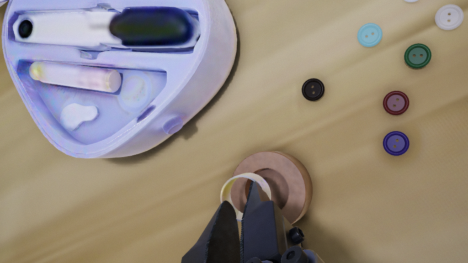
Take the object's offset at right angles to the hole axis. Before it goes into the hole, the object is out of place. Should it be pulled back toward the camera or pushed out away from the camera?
Pulled back
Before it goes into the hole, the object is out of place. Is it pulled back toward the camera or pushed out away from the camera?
Pushed out
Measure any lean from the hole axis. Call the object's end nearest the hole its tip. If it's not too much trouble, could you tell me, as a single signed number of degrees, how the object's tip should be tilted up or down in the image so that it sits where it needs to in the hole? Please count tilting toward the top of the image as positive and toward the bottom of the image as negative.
-4°
